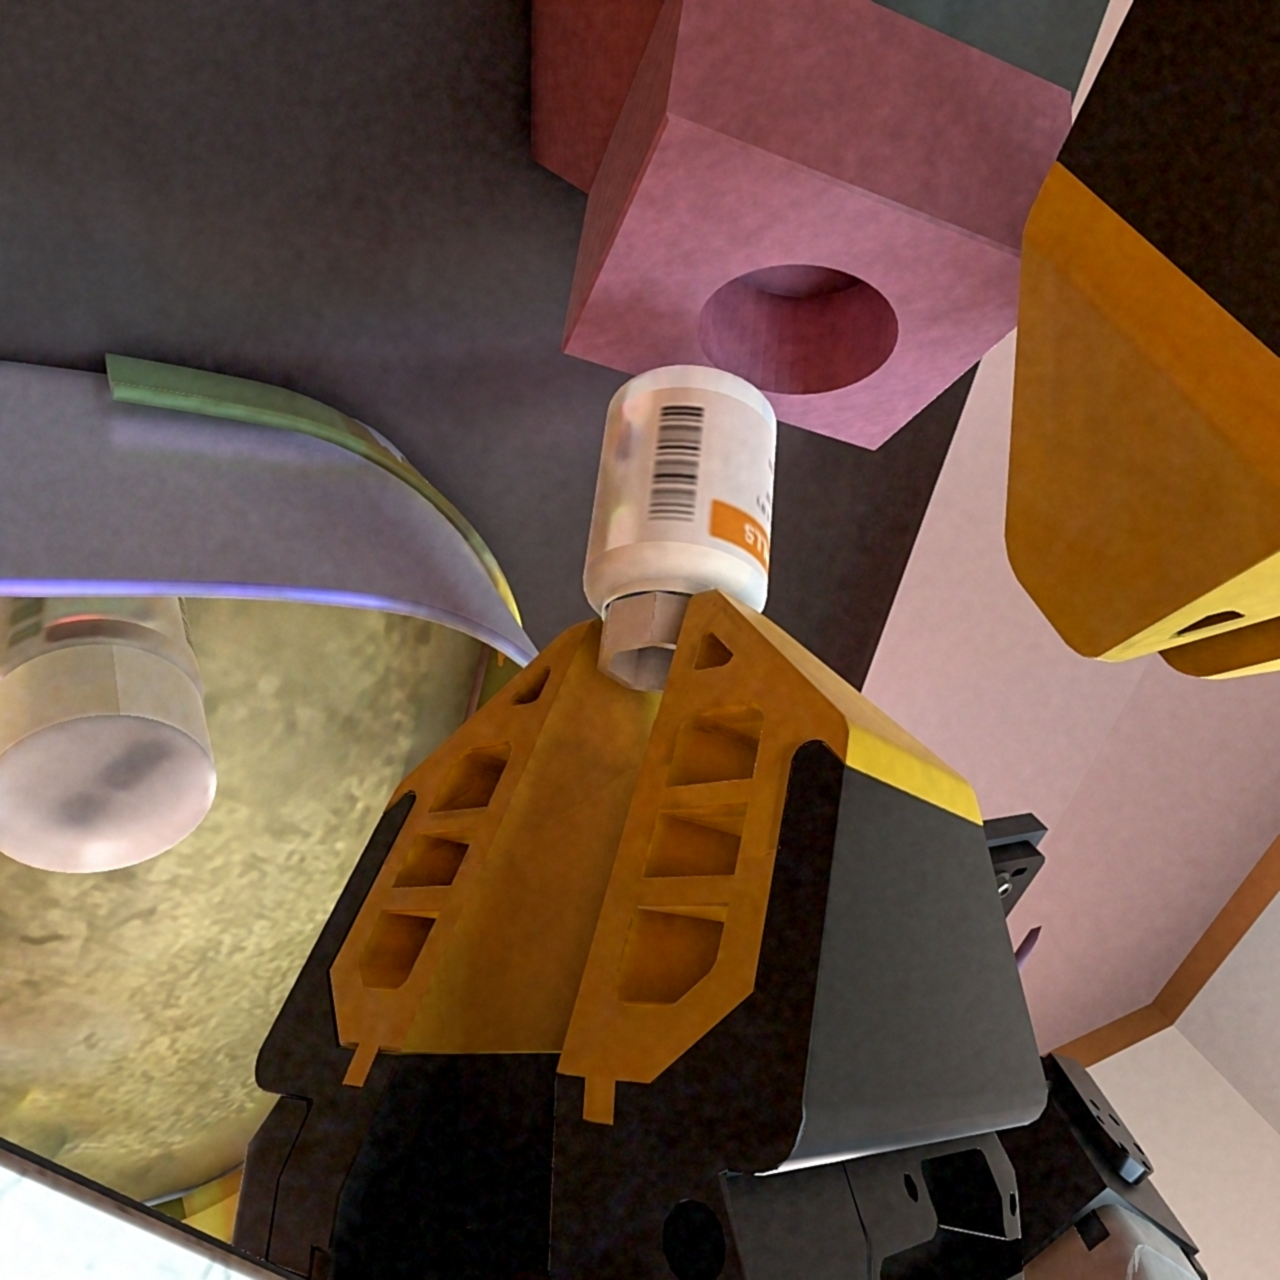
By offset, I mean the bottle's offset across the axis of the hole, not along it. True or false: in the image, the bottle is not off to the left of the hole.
False
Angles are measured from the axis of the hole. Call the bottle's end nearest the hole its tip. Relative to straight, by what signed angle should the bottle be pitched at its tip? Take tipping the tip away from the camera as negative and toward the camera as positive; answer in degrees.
+4°
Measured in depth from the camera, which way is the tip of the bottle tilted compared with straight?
Away from the camera
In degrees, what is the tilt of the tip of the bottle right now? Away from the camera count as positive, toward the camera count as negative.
+4°
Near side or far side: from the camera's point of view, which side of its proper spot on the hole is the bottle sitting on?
Far side
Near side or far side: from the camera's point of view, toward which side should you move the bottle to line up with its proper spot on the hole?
Near side
